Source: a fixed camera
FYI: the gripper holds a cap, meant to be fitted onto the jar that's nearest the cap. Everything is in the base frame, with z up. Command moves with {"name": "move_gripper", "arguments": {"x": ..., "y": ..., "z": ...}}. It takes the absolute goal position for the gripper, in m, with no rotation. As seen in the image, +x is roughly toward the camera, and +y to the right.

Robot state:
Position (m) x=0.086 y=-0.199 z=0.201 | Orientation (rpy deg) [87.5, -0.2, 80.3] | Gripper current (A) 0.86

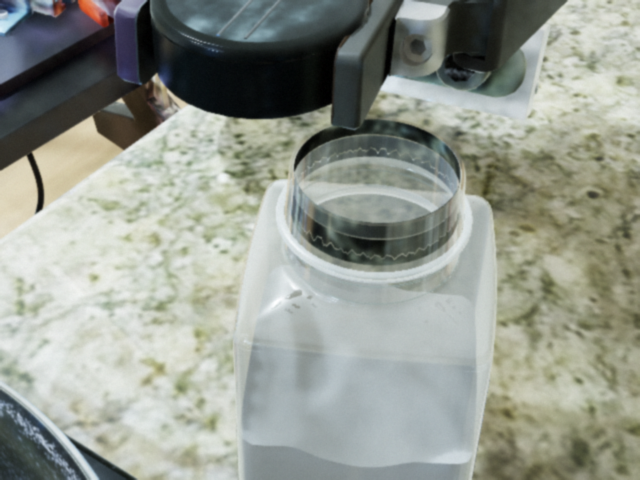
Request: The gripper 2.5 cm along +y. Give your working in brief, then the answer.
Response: Now at x=0.086 y=-0.199 z=0.201
Move by x=0.000 y=0.025 z=0.000
x: 0.086 + 0.000 = 0.086
y: -0.199 + 0.025 = -0.174
z: 0.201 + 0.000 = 0.201
Answer: {"name": "move_gripper", "arguments": {"x": 0.086, "y": -0.174, "z": 0.201}}
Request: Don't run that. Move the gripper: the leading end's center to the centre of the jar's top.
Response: {"name": "move_gripper", "arguments": {"x": 0.087, "y": -0.167, "z": 0.170}}
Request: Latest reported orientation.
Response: [87.5, -0.2, 80.3]
